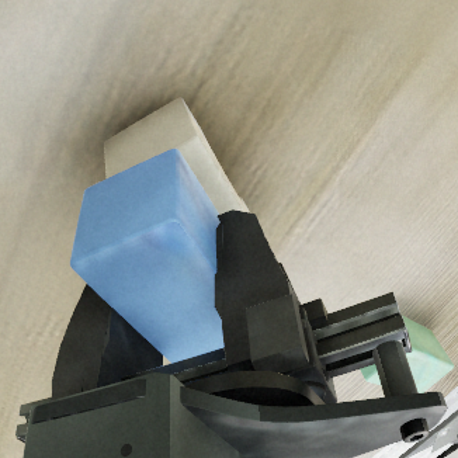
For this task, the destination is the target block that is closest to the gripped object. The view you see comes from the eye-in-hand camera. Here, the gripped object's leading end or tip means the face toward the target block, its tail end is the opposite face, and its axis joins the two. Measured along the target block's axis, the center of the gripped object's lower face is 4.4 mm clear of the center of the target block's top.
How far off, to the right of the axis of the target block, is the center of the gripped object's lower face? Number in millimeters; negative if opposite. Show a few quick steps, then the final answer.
Leading end at [182, 241], target block at [203, 236]
Gap along the axis ≈ 4.4 mm
Pushed straight on, it lands at [179, 231]
Its miss has a component of 20.9 px to the left
Scale that way ≈ 3.32 px/mm
Offset = 20.9 / 3.32 = 6.3 mm
=> -6.3
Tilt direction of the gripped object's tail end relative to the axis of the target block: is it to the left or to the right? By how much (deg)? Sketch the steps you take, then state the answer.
Leading end at [182, 241]
20 mm back along its center line: [184, 294]
If it were straight, that would be at [195, 288]
The difference has a component of 13.2 px to the left
At about 3.8 px/mm, that's 13.2 / 3.8 = 3.5 mm
Its tail end leans asin(3.5 / 20) = 10° that way, so its leading end points to the right
=> 10° left
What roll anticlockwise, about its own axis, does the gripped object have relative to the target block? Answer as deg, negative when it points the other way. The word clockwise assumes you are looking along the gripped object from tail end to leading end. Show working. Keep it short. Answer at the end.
Across its leading end, its midline runs from [140, 257] to [226, 223]
Matched to the target block, that would run from [140, 257] to [226, 223]
So it's rolled about 0°
=> 0
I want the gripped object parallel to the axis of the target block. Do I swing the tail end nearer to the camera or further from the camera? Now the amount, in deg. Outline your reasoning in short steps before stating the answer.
Leading end at [182, 241]
20 mm back along its center line: [184, 294]
If it were straight, that would be at [195, 288]
The difference has a component of 2.9 px further from the camera
At about 2.67 px/mm, that's 2.9 / 2.67 = 1.1 mm
Its tail end leans asin(1.1 / 20) = 3° that way, so its leading end points nearer to the camera
=> 3° nearer
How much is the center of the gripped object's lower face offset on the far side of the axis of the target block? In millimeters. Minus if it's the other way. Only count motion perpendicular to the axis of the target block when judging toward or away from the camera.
-4.4
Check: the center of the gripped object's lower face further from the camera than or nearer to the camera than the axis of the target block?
nearer
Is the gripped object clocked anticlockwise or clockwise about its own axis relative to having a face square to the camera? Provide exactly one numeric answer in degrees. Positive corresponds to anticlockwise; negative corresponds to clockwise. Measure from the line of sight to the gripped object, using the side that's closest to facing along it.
27
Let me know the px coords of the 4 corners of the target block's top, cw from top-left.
[105, 190], [199, 135], [281, 273], [206, 312]
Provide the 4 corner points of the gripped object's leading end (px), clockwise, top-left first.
[82, 188], [176, 144], [265, 284], [187, 311]
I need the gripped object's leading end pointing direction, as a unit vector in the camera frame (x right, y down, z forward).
[-0.11, -0.72, 0.69]
